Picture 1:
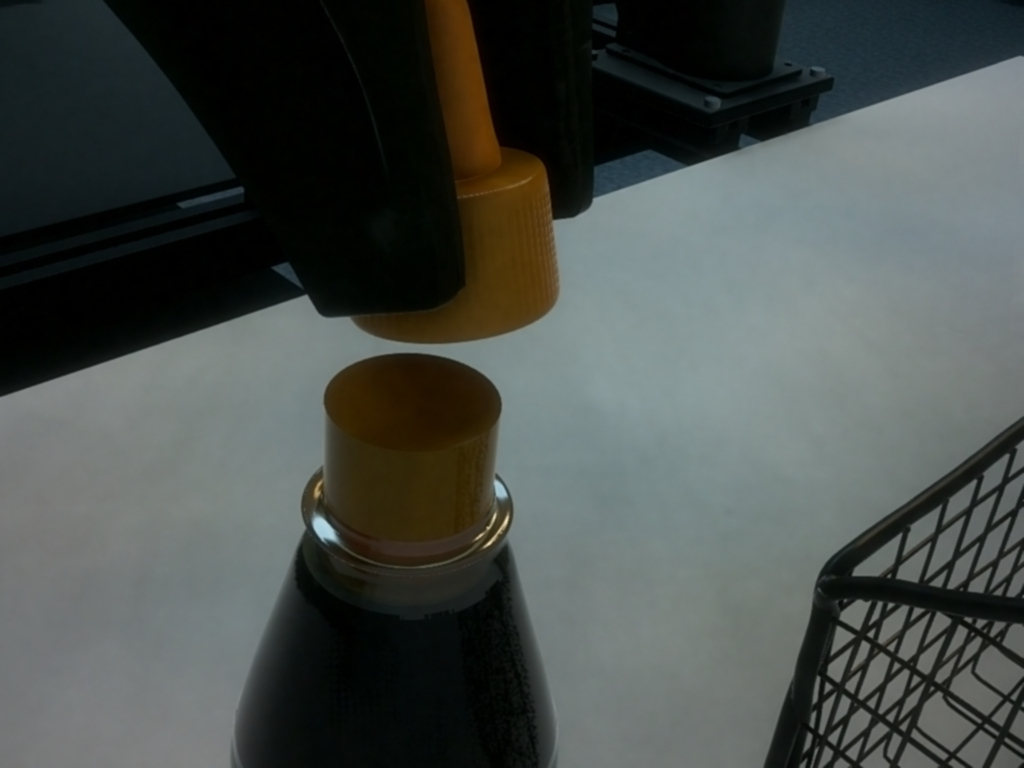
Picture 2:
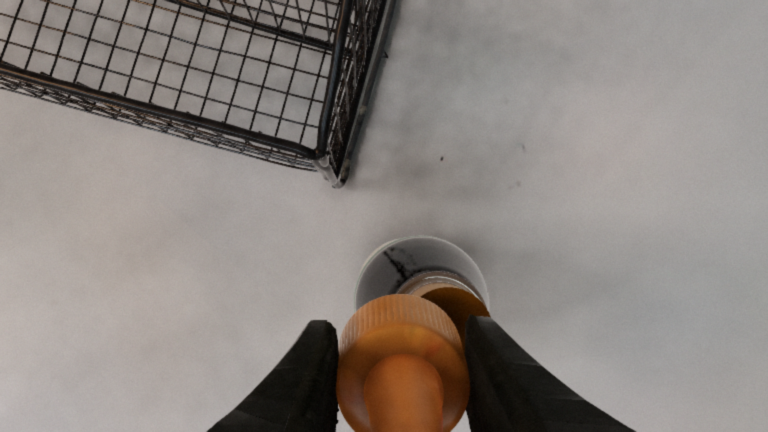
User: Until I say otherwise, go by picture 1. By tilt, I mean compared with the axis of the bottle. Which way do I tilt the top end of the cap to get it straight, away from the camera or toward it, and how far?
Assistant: Toward the camera, 7 degrees
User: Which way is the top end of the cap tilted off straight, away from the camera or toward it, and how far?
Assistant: Away from the camera, 7 degrees
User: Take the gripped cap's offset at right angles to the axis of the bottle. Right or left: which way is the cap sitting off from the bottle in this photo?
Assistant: right
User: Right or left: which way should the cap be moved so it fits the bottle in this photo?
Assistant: left
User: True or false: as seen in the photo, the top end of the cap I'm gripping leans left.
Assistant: True
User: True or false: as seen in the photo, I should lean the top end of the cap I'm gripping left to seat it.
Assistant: False
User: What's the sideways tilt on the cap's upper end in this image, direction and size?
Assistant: Left, 9°
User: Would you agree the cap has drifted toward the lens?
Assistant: No
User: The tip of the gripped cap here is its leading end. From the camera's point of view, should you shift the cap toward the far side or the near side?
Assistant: The near side
